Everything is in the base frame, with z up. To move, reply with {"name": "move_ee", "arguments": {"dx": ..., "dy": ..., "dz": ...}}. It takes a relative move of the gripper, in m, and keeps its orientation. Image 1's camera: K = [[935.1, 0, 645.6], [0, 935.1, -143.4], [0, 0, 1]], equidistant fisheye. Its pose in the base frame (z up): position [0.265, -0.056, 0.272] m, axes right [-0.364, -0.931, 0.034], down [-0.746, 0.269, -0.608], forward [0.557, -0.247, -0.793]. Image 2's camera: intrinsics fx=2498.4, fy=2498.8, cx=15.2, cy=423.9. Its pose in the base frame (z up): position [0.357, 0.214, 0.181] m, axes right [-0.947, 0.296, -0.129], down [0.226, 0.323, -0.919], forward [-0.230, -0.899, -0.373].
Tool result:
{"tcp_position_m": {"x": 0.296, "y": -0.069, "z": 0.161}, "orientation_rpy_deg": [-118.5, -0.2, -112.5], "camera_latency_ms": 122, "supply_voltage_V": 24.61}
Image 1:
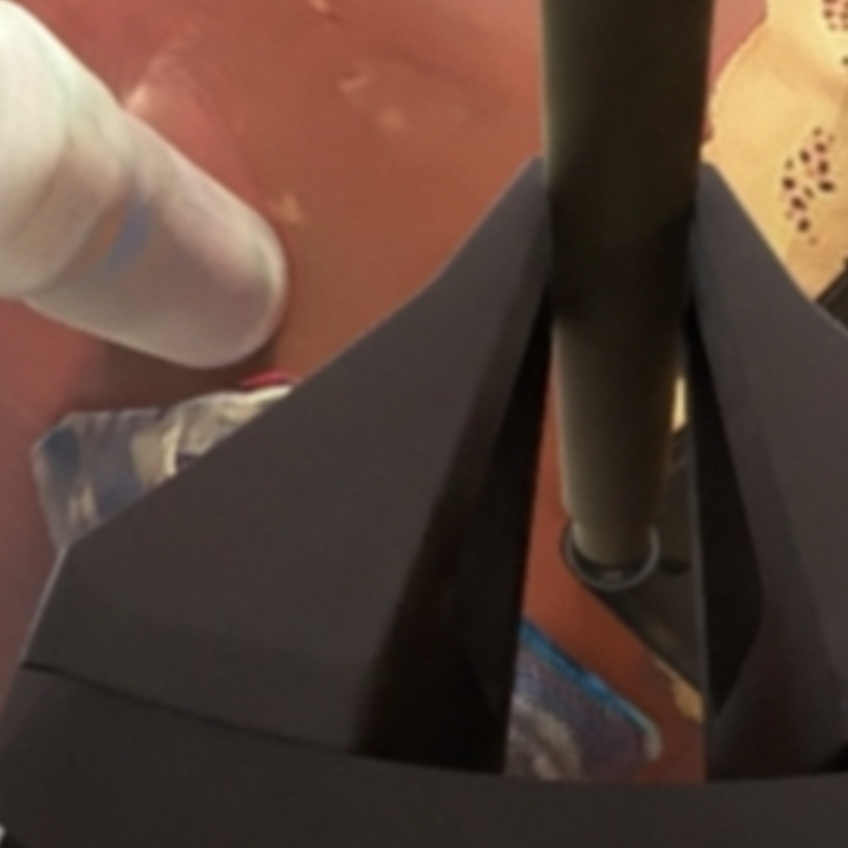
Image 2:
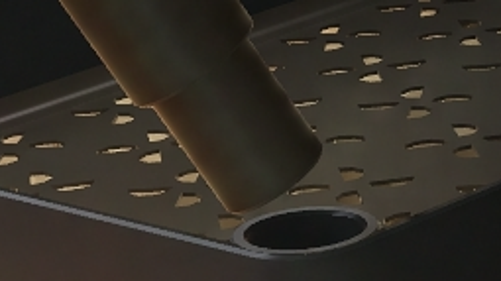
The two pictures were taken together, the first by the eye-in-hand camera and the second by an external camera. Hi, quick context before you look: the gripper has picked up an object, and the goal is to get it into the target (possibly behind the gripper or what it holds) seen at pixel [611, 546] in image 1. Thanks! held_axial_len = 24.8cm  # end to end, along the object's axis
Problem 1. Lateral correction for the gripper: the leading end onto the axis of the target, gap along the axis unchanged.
{"name": "move_ee", "arguments": {"dx": -0.002, "dy": 0.001, "dz": 0.000}}
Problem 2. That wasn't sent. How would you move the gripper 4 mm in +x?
{"name": "move_ee", "arguments": {"dx": 0.004, "dy": 0.000, "dz": 0.000}}
